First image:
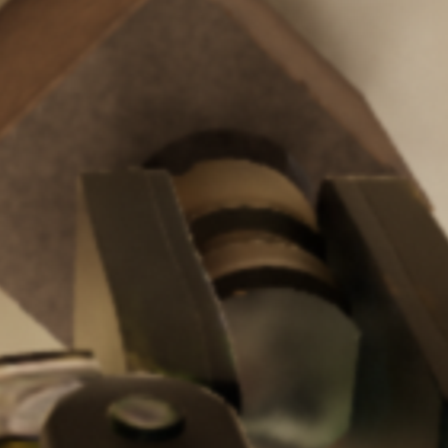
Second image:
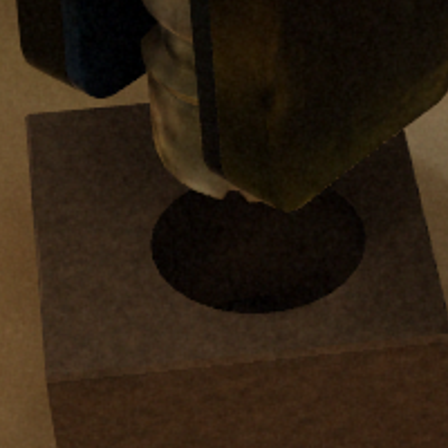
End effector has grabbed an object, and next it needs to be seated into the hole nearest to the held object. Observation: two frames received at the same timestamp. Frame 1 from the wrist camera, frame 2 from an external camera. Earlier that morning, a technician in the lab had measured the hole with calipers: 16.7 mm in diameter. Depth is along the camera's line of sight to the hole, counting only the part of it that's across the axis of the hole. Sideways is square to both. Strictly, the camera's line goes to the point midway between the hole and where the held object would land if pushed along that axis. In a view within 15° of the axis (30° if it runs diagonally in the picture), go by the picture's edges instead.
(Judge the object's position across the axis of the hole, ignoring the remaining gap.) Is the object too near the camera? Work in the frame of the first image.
Yes
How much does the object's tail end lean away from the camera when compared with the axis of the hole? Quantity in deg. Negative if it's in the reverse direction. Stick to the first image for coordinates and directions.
1
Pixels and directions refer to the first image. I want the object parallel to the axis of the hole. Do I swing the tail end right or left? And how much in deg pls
Right, 1°
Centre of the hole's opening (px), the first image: (218, 221)
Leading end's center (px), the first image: (220, 240)
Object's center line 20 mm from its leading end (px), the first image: (262, 362)
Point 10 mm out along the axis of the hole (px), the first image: (237, 272)
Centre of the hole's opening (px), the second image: (258, 240)
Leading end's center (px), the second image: (257, 145)
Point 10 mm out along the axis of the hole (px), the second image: (252, 137)
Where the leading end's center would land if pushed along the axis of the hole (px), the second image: (261, 223)
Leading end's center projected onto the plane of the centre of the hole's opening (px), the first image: (205, 202)
